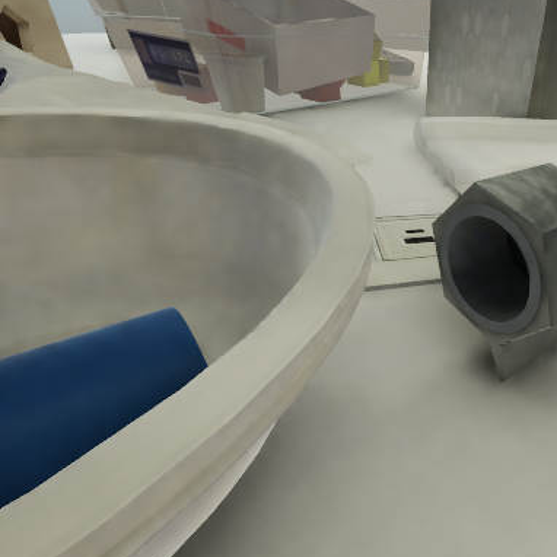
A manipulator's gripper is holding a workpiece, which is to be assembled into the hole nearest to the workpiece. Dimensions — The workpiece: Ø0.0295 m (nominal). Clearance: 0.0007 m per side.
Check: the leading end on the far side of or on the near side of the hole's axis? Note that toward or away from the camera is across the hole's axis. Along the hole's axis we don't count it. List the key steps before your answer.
Leading end at [205, 379], hole at [485, 270]
Gap along the axis ≈ 67.8 mm
Pushed straight in, it lands at [467, 267]
Its miss has a component of 14.6 px to the far side
Scale that way ≈ 2.27 px/mm
Offset = 14.6 / 2.27 = 6.4 mm
So: far side
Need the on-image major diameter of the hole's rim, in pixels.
112
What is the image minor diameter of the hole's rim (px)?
73
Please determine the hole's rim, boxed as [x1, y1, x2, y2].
[447, 215, 529, 322]
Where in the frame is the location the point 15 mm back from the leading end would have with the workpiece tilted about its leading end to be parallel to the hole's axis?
[102, 423]
